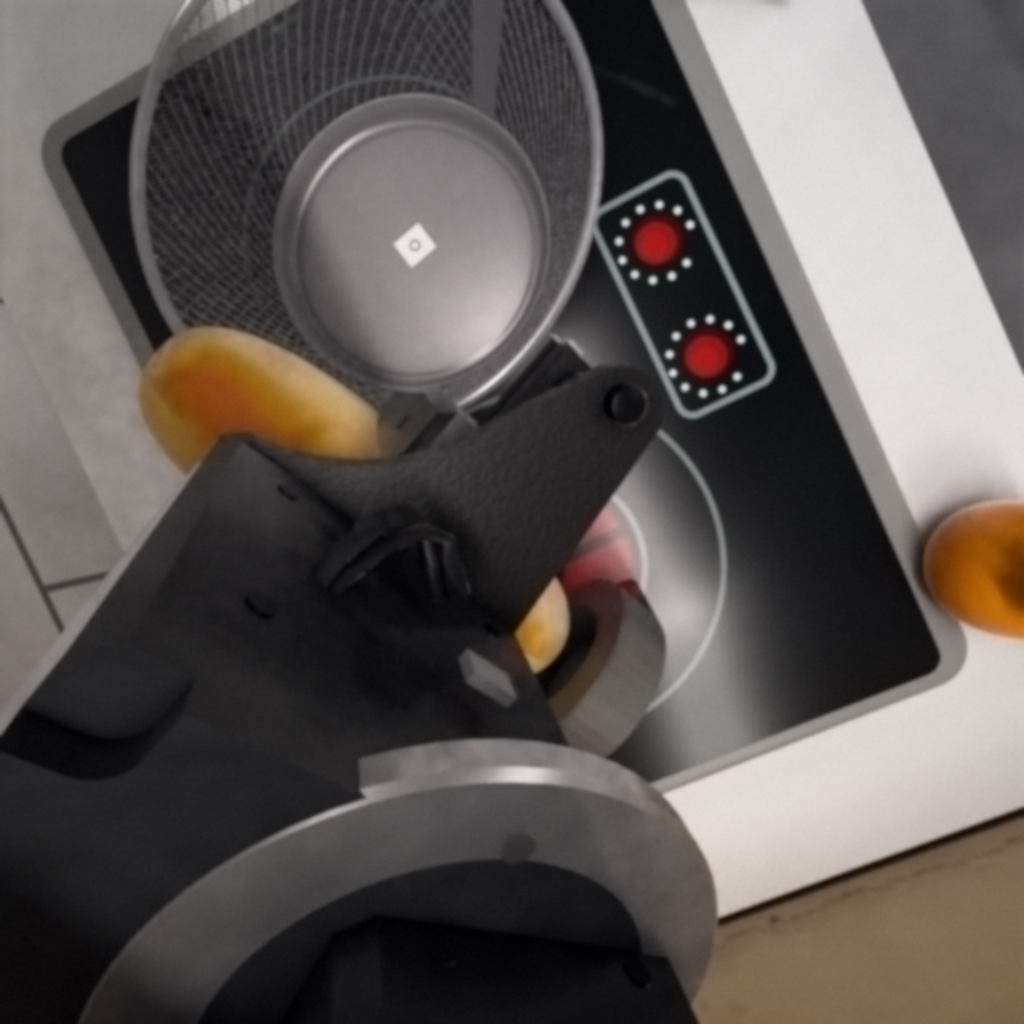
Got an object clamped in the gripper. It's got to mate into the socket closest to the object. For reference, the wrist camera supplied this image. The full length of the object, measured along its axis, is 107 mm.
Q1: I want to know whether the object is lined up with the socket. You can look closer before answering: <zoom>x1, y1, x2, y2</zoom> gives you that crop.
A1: <zoom>220, 300, 700, 780</zoom>
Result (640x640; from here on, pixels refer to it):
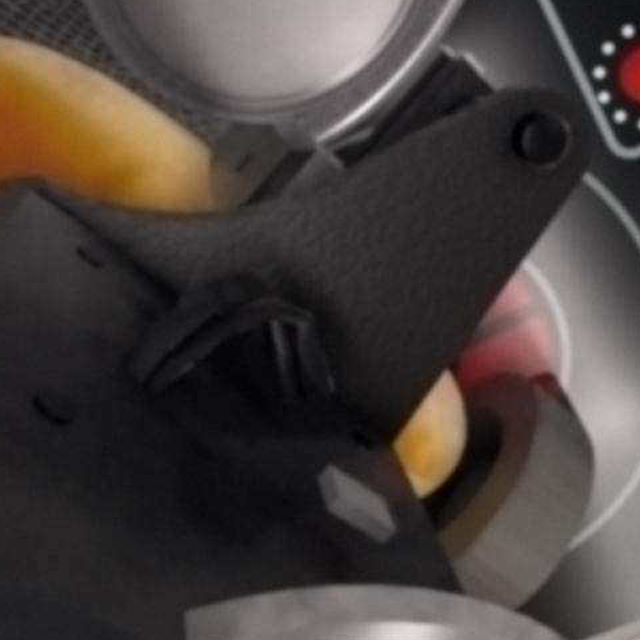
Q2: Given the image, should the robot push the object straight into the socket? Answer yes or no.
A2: Yes. It's lined up and straight, so guide it straight in.
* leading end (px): x=442, y=466
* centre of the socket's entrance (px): x=446, y=472
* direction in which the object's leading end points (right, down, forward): [0.74, 0.61, 0.28]
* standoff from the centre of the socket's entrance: 1.4 mm
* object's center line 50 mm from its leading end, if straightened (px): x=227, y=302
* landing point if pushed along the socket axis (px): x=447, y=470
